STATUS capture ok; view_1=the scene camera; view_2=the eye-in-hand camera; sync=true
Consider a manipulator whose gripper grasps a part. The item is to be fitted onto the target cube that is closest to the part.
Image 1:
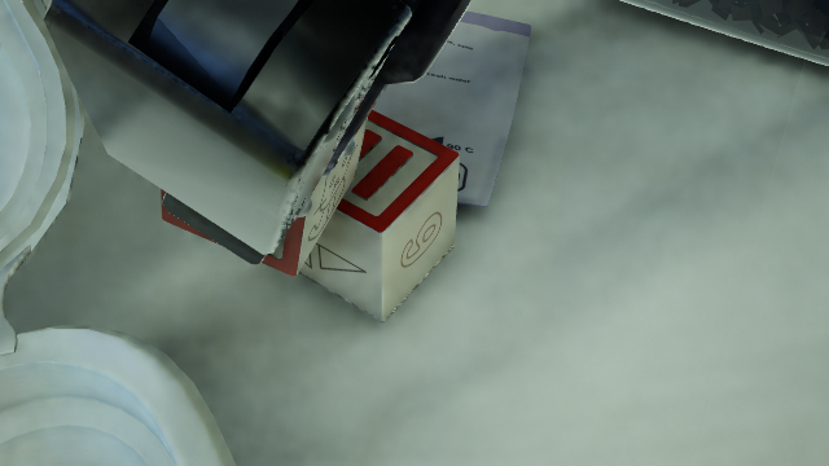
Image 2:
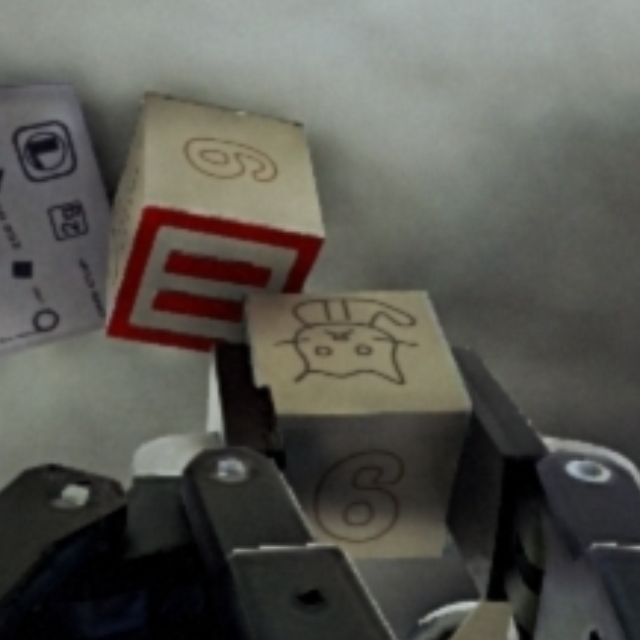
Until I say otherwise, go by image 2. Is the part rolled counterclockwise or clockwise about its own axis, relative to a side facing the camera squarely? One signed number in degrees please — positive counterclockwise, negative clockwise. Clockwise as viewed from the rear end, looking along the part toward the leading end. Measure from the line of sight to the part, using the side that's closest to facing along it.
-14
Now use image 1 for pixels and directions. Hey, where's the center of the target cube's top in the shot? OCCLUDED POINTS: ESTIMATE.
[366, 162]
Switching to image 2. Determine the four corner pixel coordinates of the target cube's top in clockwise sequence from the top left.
[143, 205], [327, 238], [269, 365], [103, 338]
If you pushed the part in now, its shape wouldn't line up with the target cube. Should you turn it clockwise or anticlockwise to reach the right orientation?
Turn it clockwise.
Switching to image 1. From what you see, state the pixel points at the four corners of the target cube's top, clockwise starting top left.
[270, 171], [353, 98], [461, 152], [381, 233]
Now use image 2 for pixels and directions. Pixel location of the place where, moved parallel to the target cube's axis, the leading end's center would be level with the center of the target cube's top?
[326, 352]
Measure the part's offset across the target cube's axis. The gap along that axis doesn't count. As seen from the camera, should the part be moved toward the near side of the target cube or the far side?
near
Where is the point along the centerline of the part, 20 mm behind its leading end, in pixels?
[347, 443]
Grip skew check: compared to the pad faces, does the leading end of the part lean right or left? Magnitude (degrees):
0°
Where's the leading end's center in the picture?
[328, 363]
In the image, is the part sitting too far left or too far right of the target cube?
Right
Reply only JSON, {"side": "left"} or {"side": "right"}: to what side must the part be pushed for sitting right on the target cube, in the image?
{"side": "left"}
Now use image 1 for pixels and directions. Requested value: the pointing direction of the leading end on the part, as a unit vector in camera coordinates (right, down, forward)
[-0.18, 0.60, 0.78]
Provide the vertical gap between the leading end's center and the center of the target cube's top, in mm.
3
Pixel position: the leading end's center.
[261, 197]
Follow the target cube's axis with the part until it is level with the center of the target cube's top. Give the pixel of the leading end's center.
[263, 205]
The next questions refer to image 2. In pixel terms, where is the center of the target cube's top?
[211, 290]
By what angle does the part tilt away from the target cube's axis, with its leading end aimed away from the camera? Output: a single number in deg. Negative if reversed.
10
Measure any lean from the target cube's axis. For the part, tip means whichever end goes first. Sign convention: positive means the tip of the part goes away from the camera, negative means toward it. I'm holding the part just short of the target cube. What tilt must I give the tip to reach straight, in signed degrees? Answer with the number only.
-10
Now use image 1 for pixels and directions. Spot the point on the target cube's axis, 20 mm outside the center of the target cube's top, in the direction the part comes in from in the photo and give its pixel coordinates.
[365, 91]
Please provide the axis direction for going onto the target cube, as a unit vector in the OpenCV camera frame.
[-0.02, 0.66, 0.75]
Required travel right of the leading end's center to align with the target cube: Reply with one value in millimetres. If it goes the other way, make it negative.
23
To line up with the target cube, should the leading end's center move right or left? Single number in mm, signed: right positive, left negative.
23
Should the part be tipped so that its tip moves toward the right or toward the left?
Its tip should move toward the right.
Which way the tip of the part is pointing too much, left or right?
It points too much to the left.
